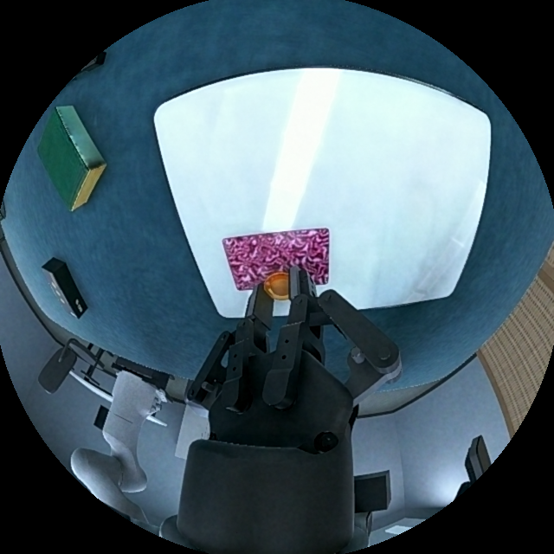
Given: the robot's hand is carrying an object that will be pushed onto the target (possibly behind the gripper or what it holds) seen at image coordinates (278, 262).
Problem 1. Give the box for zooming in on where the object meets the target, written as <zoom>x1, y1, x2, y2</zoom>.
<zoom>180, 220, 380, 420</zoom>
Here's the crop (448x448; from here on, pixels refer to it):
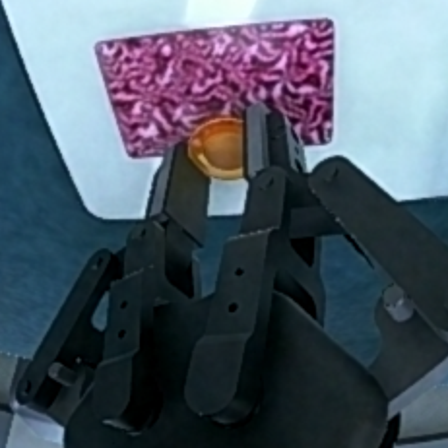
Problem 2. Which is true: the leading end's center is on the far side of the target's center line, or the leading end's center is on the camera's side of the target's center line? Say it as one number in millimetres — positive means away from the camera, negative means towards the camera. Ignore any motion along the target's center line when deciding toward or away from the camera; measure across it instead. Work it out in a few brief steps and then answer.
Leading end at (228, 144), target at (219, 95)
Gap along the axis ≈ 11.3 mm
Pushed straight on, it lands at (229, 126)
Its miss has a component of 29.8 px away from the camera
Scale that way ≈ 2.09 px/mm
Offset = 29.8 / 2.09 = 14.3 mm
Final answer: 14.3
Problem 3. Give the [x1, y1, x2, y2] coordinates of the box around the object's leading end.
[189, 112, 267, 172]
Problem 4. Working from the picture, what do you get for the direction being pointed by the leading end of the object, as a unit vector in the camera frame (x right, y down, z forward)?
[0.05, -0.62, 0.78]
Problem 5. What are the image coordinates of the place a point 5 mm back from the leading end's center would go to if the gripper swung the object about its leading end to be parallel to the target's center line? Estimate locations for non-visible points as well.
(228, 152)
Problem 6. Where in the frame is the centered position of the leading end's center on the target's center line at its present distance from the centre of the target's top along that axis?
(218, 113)
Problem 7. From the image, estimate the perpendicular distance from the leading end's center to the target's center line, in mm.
14.9 mm
